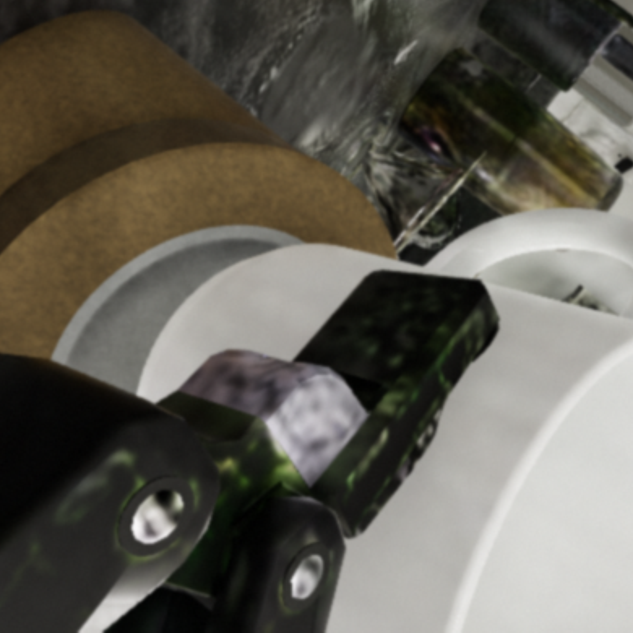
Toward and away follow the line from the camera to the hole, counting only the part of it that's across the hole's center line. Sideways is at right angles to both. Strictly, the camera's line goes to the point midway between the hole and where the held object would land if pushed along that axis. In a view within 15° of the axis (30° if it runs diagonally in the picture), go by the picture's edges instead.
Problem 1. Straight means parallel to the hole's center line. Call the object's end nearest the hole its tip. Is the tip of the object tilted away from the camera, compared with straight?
Yes

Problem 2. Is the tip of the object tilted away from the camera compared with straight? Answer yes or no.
yes

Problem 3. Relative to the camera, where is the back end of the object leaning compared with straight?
Toward the camera

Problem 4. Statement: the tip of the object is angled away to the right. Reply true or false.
false

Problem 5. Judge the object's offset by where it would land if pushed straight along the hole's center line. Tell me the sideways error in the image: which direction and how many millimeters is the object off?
Right, 7.5 mm

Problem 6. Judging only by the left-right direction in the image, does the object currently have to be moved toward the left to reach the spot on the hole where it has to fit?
Yes

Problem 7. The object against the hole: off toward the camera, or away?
toward the camera

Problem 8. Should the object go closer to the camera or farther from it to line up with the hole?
Farther

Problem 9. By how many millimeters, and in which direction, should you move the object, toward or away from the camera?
1.7 mm away from the camera
